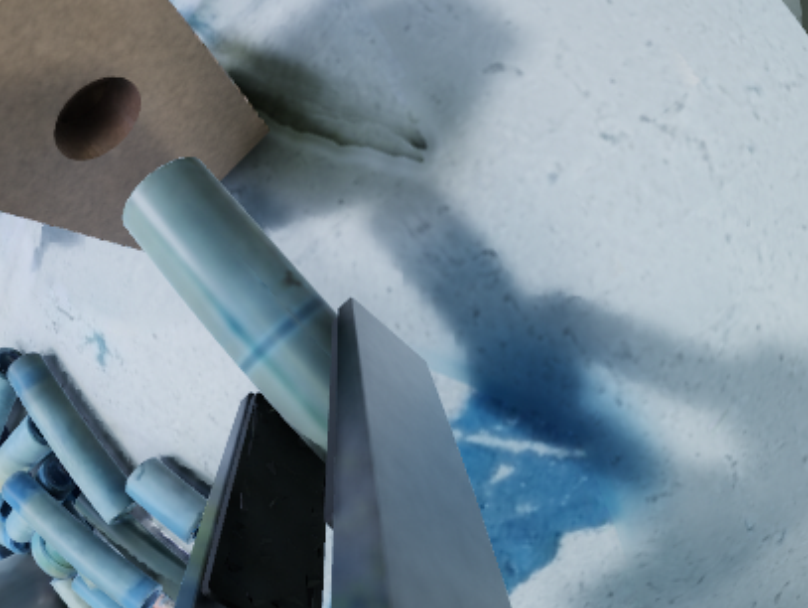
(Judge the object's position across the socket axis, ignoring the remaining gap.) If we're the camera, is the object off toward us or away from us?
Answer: away from us

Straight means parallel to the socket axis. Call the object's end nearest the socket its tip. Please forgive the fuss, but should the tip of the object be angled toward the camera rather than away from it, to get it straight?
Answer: No

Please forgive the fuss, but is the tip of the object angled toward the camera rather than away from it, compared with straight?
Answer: Yes

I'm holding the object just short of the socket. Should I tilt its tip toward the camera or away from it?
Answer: Away from the camera.
